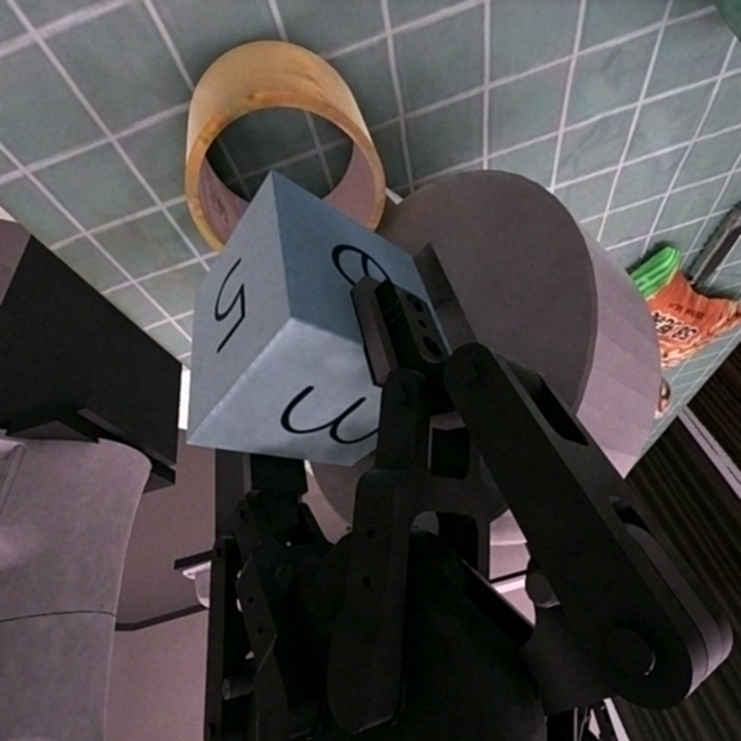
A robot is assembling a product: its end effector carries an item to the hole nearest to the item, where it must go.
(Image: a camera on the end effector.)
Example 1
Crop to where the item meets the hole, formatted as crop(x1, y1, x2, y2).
crop(250, 150, 680, 580)
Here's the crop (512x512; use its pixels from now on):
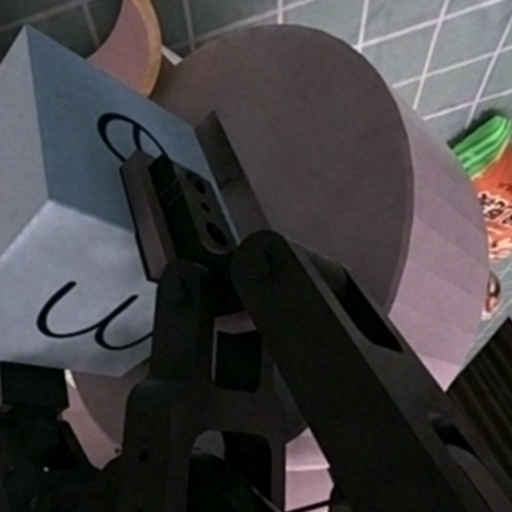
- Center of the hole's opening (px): [179, 236]
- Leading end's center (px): [156, 249]
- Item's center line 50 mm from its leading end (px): [34, 204]
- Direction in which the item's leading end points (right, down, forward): [0.75, 0.25, 0.62]
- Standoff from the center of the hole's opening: 5.4 mm
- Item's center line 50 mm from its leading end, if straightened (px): [33, 207]
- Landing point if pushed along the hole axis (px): [167, 253]
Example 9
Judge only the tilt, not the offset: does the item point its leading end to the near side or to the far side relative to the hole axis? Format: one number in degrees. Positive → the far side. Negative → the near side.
0
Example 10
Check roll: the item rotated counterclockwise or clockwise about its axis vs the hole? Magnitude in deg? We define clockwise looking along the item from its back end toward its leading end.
0°
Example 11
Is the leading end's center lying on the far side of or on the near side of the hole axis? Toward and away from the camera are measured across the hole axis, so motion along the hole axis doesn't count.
Far side
